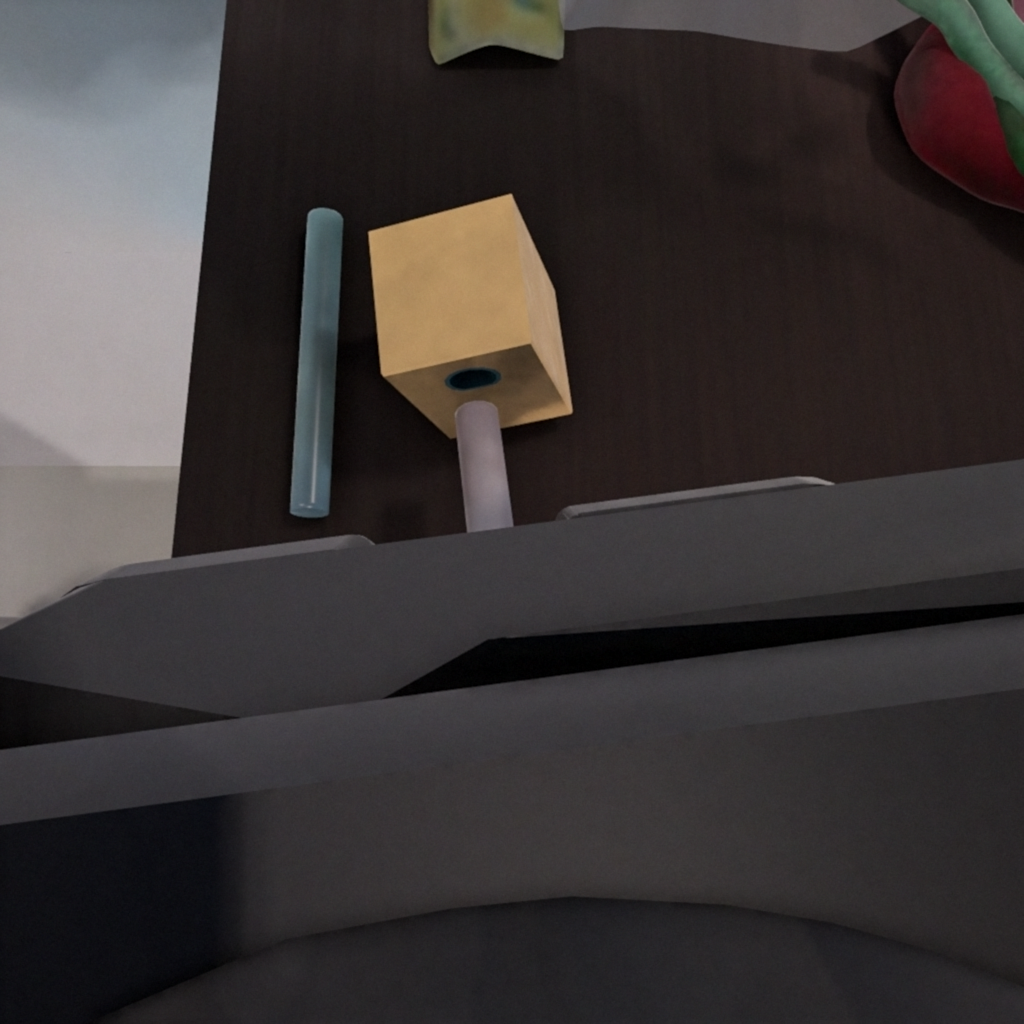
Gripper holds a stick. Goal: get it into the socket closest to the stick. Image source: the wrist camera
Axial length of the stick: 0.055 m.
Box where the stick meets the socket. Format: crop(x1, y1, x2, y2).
crop(320, 310, 600, 590)
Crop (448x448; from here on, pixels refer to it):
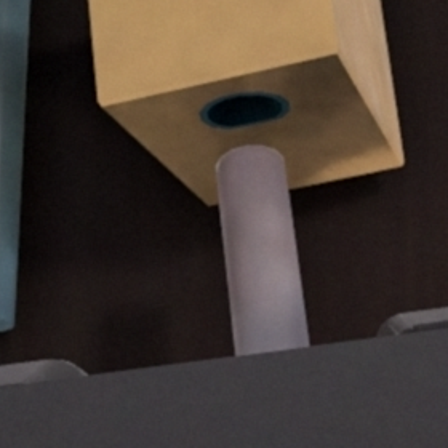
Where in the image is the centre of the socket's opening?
(244, 111)
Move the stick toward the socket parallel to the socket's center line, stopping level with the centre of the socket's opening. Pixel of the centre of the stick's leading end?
(243, 105)
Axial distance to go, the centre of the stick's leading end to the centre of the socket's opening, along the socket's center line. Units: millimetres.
7.2 mm
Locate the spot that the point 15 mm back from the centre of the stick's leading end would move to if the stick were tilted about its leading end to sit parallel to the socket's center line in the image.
(265, 295)
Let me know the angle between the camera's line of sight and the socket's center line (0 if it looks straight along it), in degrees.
67°
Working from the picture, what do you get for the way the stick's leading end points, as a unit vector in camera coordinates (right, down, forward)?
[-0.12, -0.87, 0.48]
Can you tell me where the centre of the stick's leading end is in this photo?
(250, 165)
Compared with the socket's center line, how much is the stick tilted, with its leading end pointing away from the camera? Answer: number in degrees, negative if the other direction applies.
14
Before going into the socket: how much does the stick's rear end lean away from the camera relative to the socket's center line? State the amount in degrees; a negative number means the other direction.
-14
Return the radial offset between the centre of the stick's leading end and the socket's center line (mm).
1.6 mm
